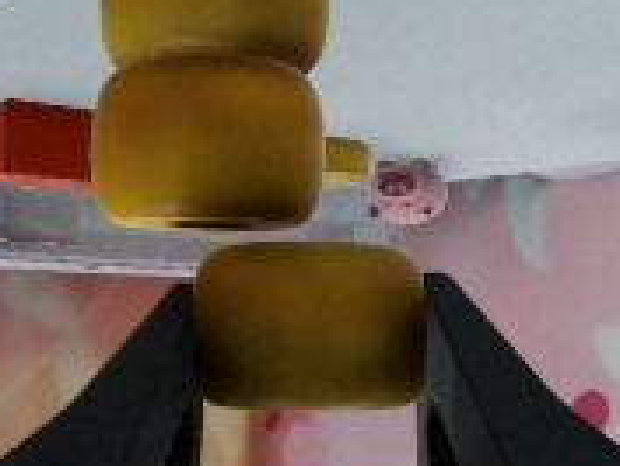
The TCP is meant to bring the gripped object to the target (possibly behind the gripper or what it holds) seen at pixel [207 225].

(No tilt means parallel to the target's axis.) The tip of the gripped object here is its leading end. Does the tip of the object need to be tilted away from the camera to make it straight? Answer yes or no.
no
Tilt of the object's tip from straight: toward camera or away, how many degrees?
Away, 4°
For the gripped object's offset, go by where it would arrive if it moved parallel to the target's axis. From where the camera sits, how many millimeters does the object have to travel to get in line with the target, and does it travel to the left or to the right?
12 mm, to the left
